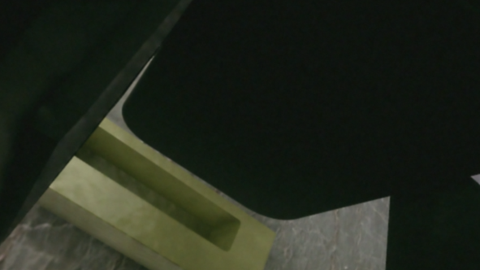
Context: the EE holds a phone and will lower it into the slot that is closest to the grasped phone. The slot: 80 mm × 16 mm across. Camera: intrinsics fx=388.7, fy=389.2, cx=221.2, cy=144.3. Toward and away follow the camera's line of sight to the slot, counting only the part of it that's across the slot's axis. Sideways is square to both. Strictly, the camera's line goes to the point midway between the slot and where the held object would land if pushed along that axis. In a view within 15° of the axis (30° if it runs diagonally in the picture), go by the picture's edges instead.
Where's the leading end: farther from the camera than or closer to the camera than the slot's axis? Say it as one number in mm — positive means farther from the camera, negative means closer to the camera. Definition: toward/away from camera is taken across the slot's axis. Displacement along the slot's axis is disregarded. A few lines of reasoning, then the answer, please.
Leading end at (203, 165), slot at (161, 189)
Gap along the axis ≈ 21.5 mm
Pushed straight in, it lands at (181, 178)
Its miss has a component of 23.2 px farther from the camera
Scale that way ≈ 2.14 px/mm
Offset = 23.2 / 2.14 = 10.8 mm
=> 10.8

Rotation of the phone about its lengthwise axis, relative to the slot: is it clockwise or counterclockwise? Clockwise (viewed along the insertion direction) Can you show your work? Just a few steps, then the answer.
Across its leading end, its midline runs from (139, 124) to (261, 203)
Matched to the slot, that would run from (140, 122) to (260, 205)
So it's rolled about 2° counterclockwise
=> counterclockwise
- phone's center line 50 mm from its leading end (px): (278, 118)
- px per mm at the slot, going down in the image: 2.4
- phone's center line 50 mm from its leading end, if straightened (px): (280, 121)
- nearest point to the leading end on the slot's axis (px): (181, 177)
